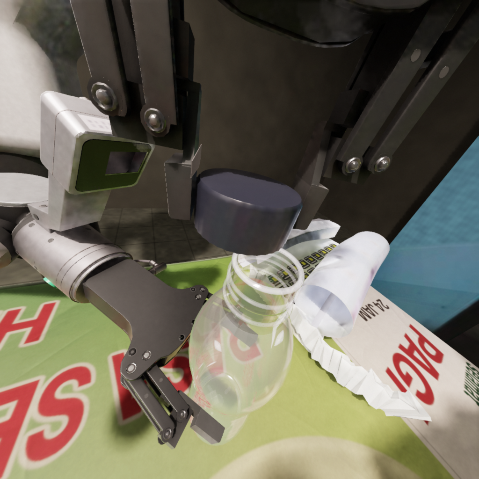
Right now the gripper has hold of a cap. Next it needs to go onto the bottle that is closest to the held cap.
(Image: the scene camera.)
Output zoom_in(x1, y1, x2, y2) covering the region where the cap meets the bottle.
zoom_in(80, 110, 300, 330)
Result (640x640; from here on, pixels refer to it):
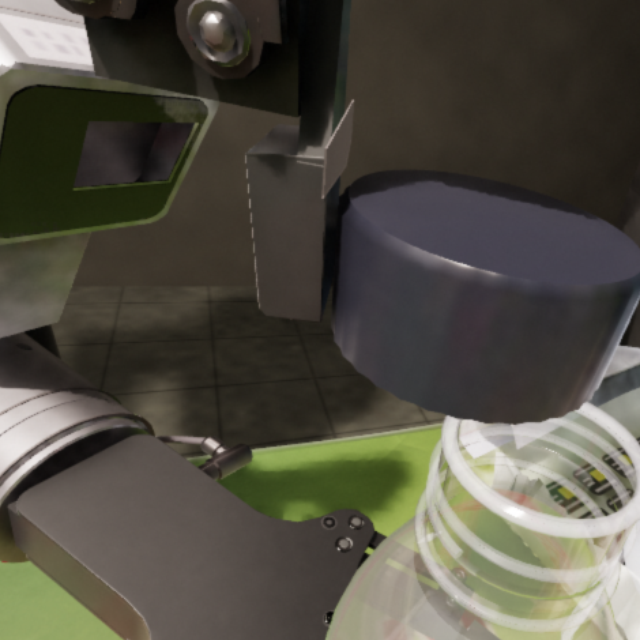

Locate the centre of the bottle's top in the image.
(549, 442)

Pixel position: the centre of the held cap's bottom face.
(470, 333)

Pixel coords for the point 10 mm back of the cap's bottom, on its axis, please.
(485, 272)

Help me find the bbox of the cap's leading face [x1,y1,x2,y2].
[330, 273, 601, 424]

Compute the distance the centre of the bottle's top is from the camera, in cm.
7.7 cm

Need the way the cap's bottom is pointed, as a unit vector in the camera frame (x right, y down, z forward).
[-0.21, 0.80, 0.57]

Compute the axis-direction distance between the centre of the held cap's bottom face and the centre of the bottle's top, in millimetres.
13.0 mm

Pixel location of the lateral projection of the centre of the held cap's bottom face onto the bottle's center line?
(575, 372)

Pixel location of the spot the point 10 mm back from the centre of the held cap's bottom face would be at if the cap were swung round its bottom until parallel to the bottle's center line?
(484, 270)

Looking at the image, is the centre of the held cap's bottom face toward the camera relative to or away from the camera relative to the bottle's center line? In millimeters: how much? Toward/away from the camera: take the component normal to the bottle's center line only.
Away, 2.8 mm

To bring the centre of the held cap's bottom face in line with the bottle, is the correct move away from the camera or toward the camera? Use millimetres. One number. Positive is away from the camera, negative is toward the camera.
-2.8

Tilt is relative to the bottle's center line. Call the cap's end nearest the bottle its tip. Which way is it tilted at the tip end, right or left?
left

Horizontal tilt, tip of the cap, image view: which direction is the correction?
Right

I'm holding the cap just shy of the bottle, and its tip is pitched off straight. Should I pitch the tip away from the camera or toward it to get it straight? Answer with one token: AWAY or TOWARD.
TOWARD

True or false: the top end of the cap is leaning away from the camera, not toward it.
False
